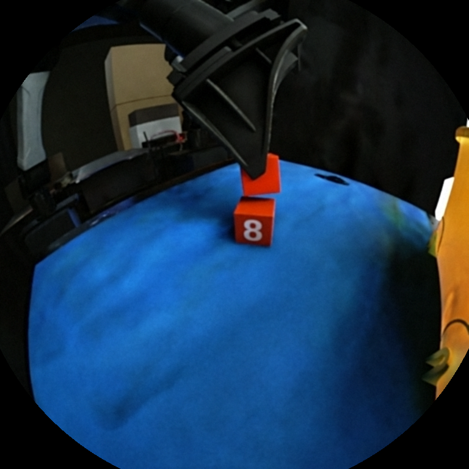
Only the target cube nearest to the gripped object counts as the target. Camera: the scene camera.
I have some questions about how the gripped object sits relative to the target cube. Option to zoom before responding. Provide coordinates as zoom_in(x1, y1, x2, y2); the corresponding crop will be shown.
zoom_in(220, 140, 320, 240)
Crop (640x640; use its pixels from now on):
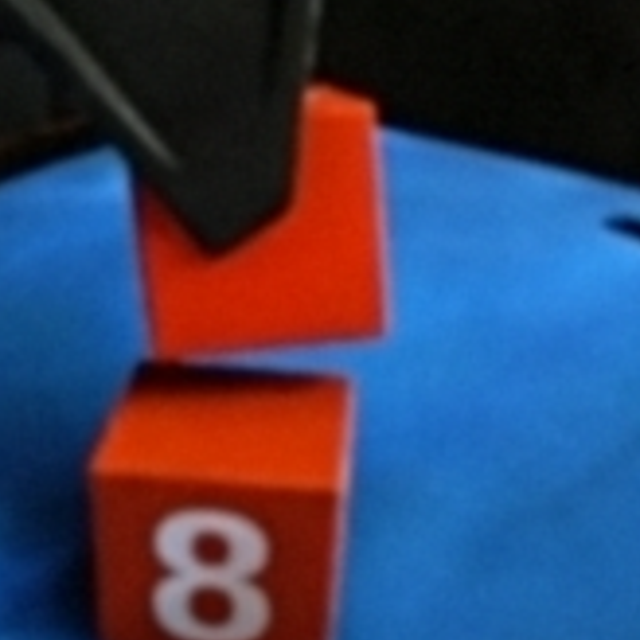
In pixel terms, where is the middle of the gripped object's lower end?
[257, 321]
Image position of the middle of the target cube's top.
[229, 414]
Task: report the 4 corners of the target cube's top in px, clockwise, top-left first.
[136, 356], [354, 371], [343, 487], [84, 466]
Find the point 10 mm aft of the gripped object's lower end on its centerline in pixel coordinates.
[250, 249]
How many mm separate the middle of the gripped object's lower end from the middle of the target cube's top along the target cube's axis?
5.5 mm
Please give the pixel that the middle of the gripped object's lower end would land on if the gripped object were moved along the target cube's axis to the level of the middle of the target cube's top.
[257, 357]
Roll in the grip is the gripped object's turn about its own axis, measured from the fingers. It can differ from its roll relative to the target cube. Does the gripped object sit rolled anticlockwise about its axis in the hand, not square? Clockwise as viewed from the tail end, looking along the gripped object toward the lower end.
yes
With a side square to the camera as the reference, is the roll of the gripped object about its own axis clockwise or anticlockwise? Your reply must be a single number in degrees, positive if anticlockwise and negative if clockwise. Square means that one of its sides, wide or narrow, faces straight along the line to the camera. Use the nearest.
6
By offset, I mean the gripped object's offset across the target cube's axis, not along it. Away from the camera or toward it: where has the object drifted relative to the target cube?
Away from it
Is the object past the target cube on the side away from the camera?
Yes
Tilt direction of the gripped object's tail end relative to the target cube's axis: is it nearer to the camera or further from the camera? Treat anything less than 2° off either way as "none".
further
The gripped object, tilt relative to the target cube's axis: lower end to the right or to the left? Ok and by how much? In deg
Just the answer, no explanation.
right, 5°
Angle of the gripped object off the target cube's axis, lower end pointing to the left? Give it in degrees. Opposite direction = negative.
-5
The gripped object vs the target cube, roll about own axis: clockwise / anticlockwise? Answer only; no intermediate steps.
anticlockwise
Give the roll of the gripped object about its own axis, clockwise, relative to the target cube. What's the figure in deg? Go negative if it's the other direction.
-14
